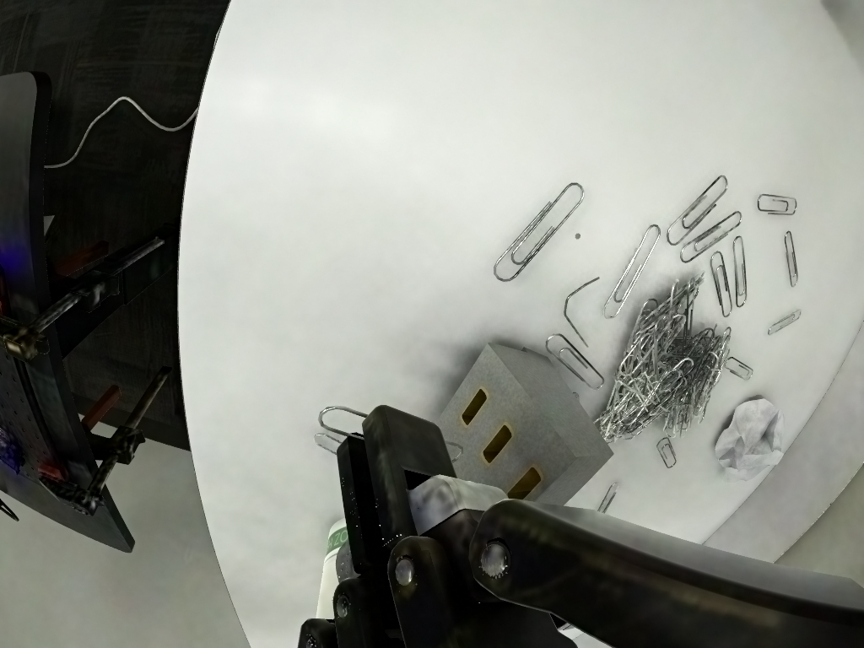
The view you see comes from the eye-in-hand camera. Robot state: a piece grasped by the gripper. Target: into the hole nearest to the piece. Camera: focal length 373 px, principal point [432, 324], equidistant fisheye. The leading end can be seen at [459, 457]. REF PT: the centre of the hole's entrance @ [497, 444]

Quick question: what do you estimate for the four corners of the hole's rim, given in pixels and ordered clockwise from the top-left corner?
[505, 423], [513, 435], [488, 465], [481, 452]

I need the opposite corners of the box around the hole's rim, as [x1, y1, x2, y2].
[481, 423, 513, 465]

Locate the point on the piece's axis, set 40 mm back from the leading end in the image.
[350, 425]

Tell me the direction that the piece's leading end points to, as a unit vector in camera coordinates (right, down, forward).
[0.74, 0.41, 0.53]

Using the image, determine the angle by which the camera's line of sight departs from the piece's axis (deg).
46.0°

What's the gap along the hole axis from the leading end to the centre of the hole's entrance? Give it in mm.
16 mm

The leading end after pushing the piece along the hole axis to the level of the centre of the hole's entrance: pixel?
[495, 457]

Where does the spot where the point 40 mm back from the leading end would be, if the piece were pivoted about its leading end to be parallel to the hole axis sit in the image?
[339, 451]

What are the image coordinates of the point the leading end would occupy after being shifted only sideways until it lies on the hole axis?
[461, 443]

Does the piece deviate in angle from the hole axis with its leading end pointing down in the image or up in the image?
down

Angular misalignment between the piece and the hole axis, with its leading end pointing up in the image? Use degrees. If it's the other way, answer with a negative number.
-10.2

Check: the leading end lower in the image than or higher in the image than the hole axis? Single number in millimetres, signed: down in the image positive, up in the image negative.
5

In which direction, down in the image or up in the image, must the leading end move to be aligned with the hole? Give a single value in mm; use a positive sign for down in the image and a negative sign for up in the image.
-5

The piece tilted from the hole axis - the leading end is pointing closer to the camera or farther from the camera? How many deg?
farther, 5.7°

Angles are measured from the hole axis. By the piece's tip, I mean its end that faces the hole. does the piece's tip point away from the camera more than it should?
yes
